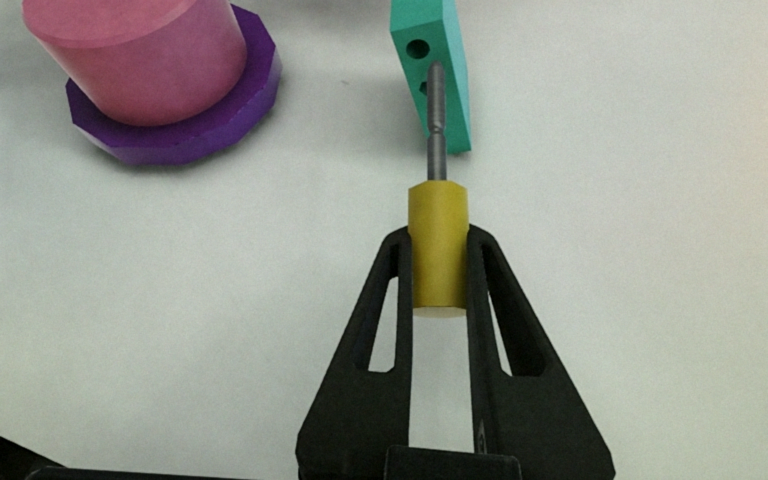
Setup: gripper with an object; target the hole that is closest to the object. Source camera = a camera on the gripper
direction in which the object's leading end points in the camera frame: [0.03, -0.94, 0.33]
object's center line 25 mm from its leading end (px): [436, 127]
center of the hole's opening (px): [417, 49]
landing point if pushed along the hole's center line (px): [435, 48]
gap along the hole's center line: 7.2 mm
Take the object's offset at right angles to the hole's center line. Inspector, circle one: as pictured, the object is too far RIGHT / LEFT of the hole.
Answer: Right
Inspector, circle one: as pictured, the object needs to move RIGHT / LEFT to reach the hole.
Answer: Left
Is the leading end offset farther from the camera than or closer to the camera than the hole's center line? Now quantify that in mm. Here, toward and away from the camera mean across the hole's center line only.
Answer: 0.2 mm closer
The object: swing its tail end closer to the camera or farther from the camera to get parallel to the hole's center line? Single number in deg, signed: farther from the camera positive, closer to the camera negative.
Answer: -7
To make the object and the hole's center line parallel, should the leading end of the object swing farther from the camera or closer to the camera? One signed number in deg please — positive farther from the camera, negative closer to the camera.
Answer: 7
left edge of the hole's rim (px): [405, 49]
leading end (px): [435, 63]
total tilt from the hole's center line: 7 degrees
